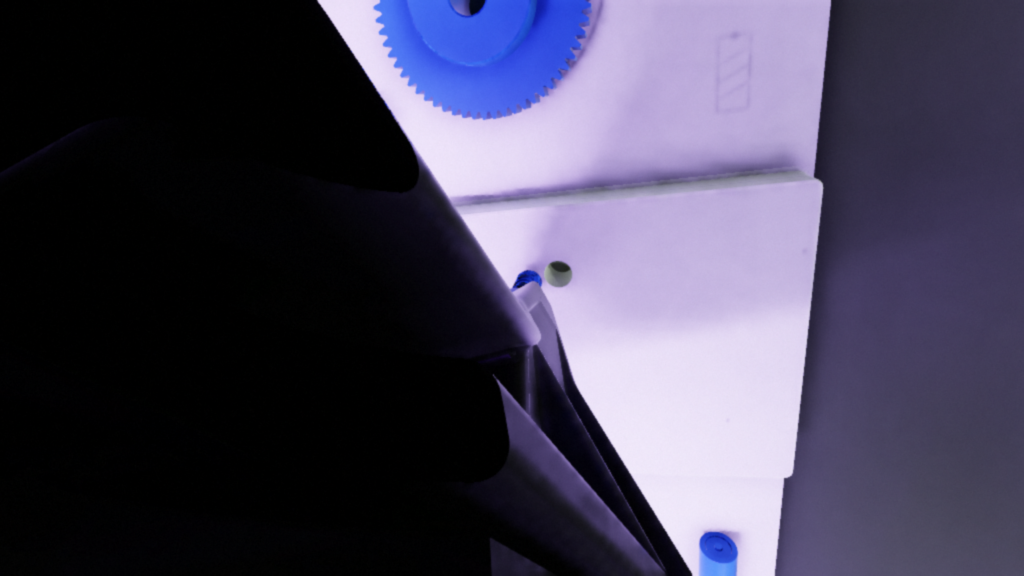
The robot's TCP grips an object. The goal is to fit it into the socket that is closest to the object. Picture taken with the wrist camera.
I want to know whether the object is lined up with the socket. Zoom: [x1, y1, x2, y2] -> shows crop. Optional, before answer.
[450, 220, 600, 370]
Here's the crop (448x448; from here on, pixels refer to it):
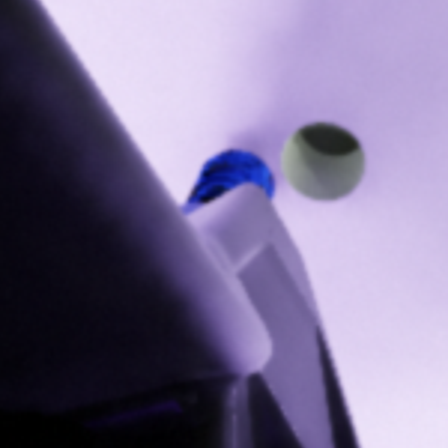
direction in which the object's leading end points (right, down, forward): [0.19, -0.39, 0.90]

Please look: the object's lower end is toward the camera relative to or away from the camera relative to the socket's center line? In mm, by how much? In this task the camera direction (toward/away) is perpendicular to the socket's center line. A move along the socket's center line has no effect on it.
4.1 mm away

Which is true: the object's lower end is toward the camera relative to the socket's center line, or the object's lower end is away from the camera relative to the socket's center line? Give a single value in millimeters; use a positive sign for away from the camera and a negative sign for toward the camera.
4.1
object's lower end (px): (237, 183)
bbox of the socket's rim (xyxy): [282, 123, 364, 200]
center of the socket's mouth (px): (323, 162)

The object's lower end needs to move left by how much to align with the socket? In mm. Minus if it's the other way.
-8.0

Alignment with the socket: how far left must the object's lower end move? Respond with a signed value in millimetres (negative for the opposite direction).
-8.0
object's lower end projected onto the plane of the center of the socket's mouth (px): (242, 171)
